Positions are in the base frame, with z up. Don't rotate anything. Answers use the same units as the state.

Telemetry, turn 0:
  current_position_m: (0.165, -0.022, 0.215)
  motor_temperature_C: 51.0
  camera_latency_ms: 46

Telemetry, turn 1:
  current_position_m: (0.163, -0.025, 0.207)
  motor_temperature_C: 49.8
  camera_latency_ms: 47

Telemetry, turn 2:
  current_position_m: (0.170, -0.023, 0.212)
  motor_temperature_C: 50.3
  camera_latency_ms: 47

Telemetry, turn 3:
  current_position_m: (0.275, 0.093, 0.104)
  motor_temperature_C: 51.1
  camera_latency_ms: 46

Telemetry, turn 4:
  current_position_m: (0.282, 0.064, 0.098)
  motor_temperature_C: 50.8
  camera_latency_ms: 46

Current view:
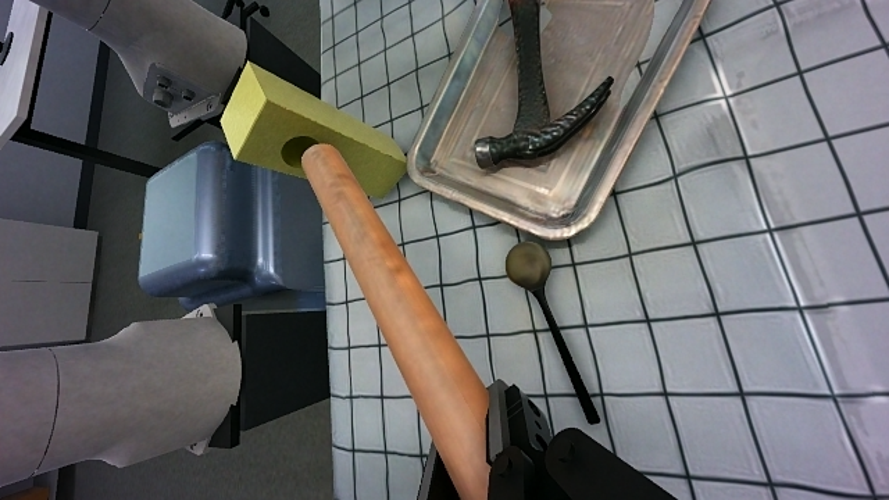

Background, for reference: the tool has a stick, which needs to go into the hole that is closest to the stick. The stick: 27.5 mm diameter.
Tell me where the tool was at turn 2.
(0.170, -0.023, 0.212)
